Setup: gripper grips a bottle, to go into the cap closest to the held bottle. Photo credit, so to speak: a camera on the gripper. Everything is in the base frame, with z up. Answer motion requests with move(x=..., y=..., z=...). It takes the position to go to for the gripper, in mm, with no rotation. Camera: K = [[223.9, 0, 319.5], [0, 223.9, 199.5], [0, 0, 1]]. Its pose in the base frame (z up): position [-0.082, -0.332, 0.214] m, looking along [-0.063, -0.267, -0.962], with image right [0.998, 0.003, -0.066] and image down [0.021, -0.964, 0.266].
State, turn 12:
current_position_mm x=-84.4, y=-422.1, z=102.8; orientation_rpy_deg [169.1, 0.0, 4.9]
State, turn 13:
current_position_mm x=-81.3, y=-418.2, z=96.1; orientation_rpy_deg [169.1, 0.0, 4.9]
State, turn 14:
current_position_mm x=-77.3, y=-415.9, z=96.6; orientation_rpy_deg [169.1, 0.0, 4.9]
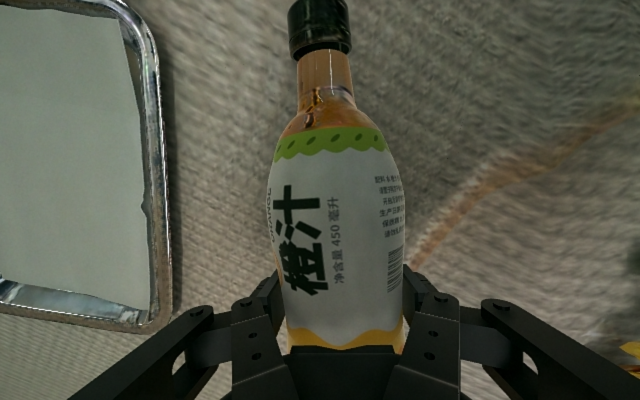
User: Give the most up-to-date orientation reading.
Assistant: [169.1, 0.0, 4.9]
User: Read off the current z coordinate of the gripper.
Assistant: 96.6 mm
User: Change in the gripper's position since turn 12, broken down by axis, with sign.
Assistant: x=7.1, y=6.2, z=-6.2
